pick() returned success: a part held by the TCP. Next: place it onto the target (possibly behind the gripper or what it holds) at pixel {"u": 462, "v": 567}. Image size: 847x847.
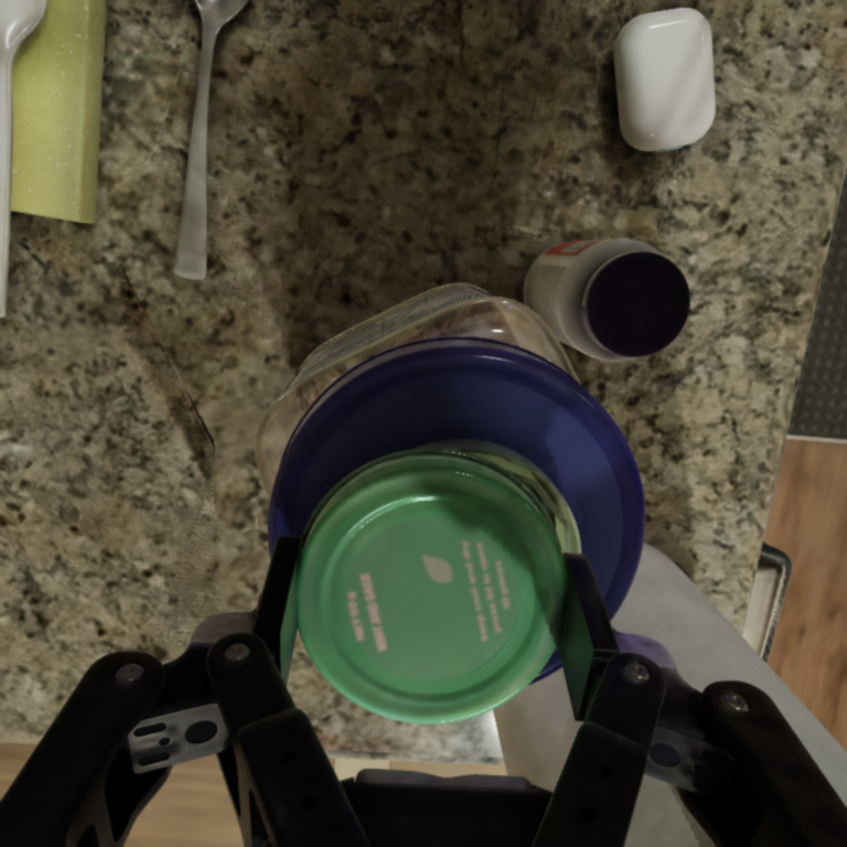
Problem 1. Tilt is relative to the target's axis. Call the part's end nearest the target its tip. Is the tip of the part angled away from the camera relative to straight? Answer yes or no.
yes
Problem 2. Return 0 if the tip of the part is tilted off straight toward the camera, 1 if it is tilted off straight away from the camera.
1
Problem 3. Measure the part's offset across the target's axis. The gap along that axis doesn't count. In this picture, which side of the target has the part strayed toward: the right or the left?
It has strayed toward the left.
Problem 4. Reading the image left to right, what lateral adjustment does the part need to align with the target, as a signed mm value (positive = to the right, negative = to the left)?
+9.4 mm
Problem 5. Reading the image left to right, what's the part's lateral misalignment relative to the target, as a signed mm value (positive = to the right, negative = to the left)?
-9.4 mm
